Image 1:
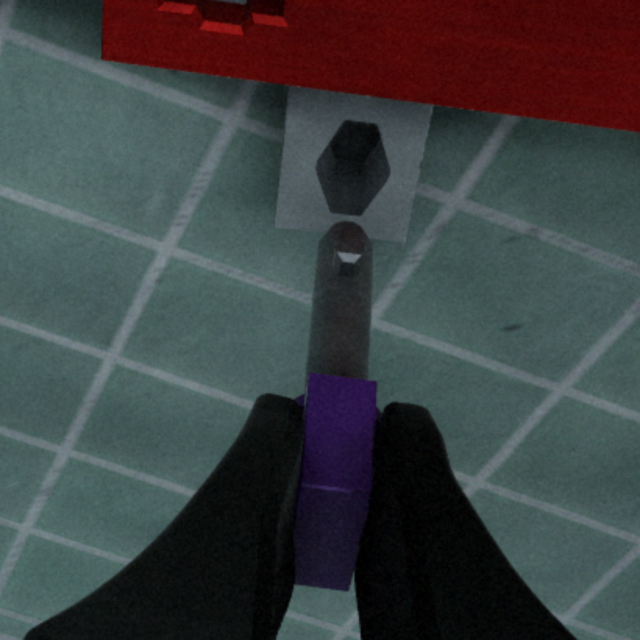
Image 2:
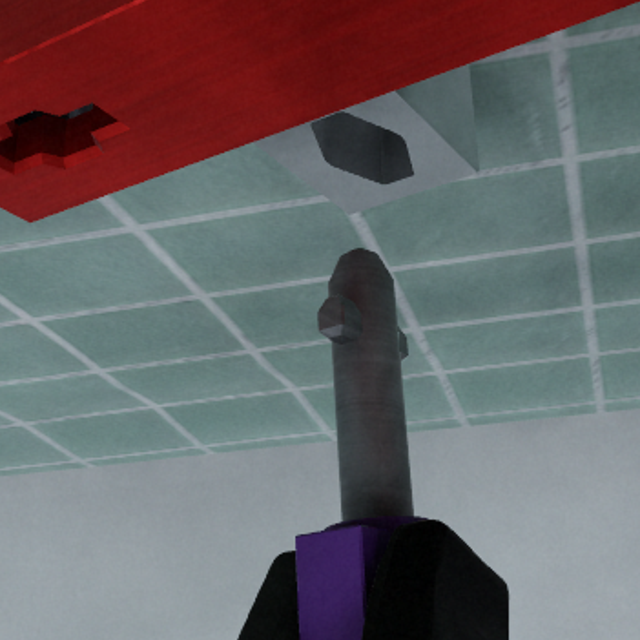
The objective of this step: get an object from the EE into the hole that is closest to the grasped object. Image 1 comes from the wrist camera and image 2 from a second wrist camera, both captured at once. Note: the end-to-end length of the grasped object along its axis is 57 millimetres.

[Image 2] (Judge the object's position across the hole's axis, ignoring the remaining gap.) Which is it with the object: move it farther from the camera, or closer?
Move it farther from the camera, 1.5 mm.
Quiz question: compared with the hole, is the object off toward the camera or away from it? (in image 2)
Toward it
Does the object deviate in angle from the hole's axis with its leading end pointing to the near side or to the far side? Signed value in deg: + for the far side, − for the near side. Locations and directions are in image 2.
-2.7
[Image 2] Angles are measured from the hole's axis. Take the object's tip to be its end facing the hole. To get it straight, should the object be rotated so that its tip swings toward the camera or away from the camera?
Away from the camera
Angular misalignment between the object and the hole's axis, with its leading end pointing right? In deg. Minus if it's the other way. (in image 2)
-1.7
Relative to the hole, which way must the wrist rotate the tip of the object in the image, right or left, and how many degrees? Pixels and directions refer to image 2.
Right, 1.7 degrees
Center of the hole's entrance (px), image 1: (352, 169)
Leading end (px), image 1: (347, 227)
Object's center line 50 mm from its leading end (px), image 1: (328, 497)
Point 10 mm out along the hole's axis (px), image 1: (350, 208)
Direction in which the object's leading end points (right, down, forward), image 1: [0.12, -0.70, 0.71]
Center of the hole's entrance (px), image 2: (364, 150)
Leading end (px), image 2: (358, 250)
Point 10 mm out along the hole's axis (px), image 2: (367, 210)
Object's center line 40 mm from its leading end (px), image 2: (380, 547)
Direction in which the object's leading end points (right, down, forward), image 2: [-0.08, -0.92, 0.38]
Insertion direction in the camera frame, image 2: [-0.05, -0.90, 0.42]
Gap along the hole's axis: 17.0 mm
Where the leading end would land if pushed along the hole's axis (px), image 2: (354, 145)
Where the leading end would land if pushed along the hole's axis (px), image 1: (351, 160)
